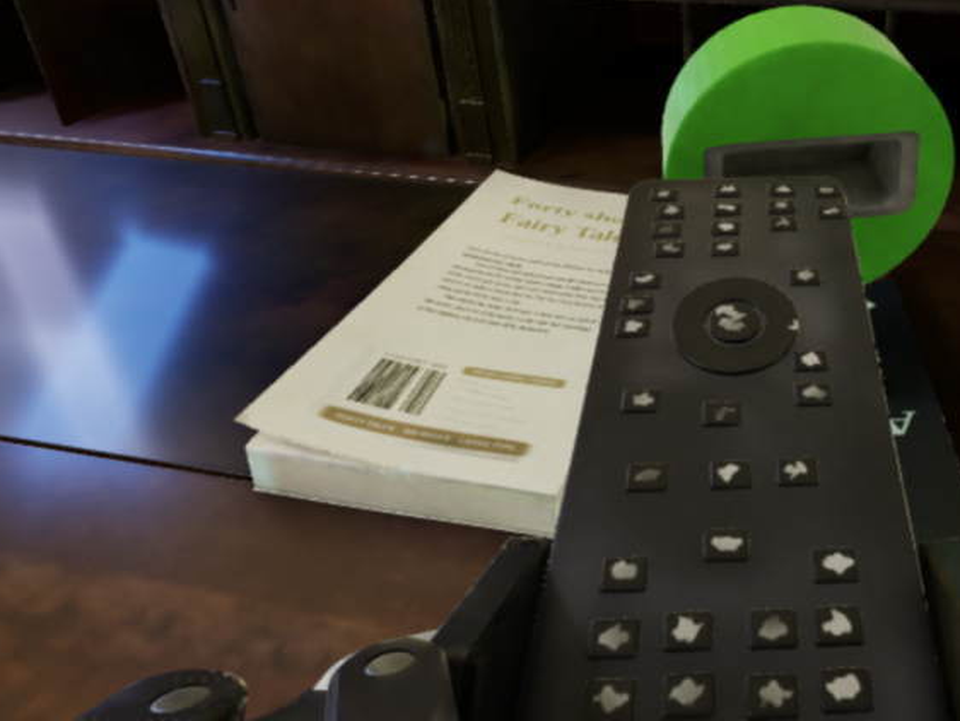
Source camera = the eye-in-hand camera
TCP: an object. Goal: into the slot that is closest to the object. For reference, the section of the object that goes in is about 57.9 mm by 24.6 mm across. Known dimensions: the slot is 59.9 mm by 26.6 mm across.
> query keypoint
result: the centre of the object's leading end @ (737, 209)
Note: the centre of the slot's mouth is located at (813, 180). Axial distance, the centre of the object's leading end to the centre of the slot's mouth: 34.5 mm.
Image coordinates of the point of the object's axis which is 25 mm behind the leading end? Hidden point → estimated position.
(737, 270)
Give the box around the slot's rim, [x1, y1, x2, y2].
[722, 138, 902, 222]
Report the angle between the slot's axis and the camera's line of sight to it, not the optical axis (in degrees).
33
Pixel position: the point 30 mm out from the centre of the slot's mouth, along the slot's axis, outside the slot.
(832, 232)
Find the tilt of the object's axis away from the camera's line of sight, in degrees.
37
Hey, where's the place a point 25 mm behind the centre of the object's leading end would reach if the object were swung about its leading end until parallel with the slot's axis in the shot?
(748, 263)
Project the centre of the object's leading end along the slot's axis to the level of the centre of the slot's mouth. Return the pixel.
(726, 150)
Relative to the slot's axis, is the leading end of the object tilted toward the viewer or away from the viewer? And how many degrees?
3° toward
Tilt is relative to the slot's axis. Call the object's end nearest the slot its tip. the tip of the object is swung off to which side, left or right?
right
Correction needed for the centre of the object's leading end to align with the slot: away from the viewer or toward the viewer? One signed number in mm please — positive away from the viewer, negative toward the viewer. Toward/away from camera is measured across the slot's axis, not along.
20.3
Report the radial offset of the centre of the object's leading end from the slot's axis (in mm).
31.7
